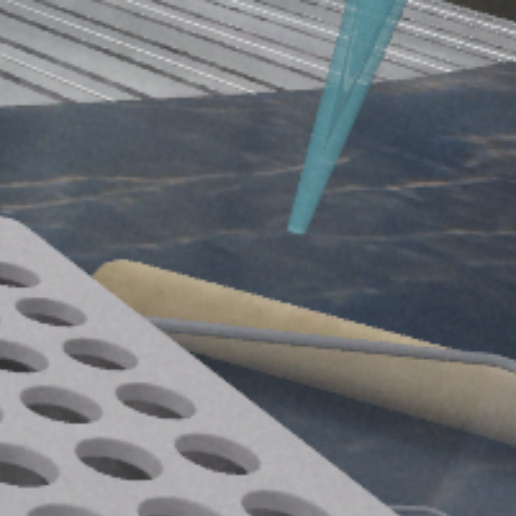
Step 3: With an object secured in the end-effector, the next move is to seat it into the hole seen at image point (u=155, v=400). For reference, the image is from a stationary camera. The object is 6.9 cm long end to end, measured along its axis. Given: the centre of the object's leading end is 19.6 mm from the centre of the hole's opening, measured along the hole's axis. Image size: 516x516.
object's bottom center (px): (296, 230)
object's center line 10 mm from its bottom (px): (335, 118)
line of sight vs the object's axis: 73.2°
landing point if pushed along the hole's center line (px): (231, 428)
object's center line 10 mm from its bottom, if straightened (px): (333, 117)
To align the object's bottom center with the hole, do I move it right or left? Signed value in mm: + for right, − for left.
-7.5
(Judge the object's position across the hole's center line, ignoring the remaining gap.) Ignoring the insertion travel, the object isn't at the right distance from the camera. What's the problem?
It's too close to the camera.
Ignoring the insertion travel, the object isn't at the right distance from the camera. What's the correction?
Move it farther from the camera.
